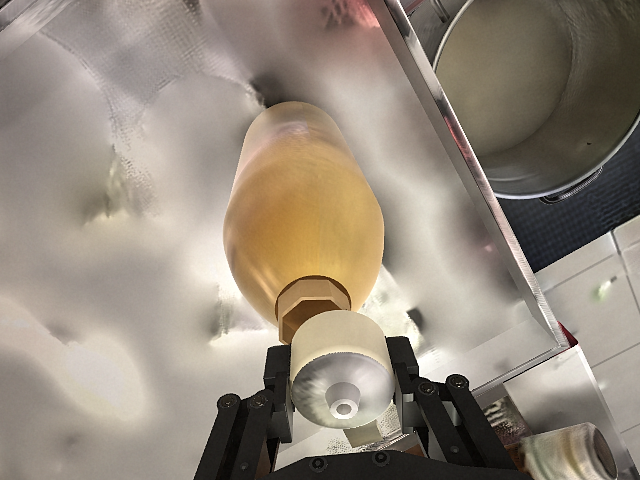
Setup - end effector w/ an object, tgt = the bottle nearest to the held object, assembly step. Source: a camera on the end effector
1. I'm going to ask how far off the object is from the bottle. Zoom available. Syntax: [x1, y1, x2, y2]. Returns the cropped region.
[260, 280, 440, 460]
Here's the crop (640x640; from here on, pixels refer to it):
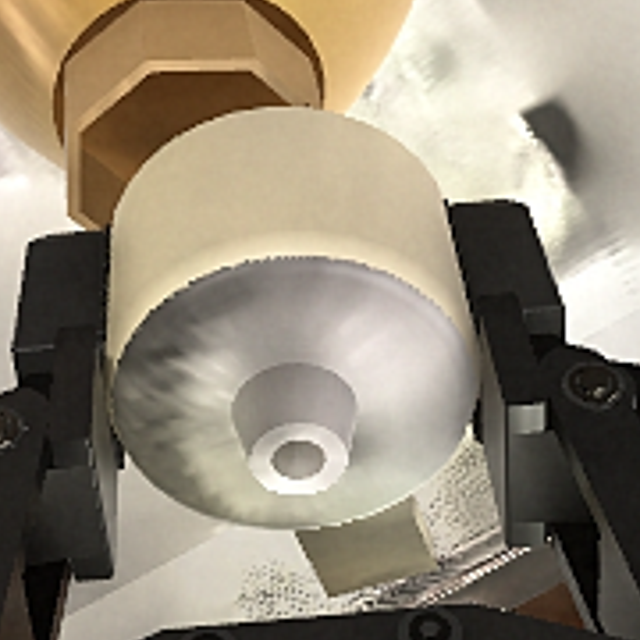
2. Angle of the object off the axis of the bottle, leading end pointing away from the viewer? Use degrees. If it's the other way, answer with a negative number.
1
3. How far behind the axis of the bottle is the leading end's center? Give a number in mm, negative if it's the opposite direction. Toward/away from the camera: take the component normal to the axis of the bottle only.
4
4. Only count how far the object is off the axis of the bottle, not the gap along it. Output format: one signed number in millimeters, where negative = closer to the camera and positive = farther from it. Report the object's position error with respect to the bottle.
4
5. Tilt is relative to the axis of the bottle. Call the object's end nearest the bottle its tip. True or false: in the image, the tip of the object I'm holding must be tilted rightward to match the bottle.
False
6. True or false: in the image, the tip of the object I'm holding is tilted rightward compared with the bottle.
True
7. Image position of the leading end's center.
x=280, y=241
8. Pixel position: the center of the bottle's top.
x=196, y=169
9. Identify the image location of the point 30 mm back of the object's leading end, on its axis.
x=296, y=451
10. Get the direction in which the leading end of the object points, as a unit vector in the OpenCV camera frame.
[-0.01, -0.43, 0.90]
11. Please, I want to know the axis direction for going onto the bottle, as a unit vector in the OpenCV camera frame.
[-0.10, -0.43, 0.90]
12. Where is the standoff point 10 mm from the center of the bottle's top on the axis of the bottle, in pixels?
x=205, y=225
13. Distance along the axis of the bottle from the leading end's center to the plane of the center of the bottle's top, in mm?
11 mm
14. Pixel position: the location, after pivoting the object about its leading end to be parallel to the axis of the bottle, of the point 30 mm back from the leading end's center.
x=324, y=451
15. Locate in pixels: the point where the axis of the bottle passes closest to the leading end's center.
x=205, y=228
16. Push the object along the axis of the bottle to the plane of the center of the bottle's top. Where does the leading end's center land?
x=267, y=182
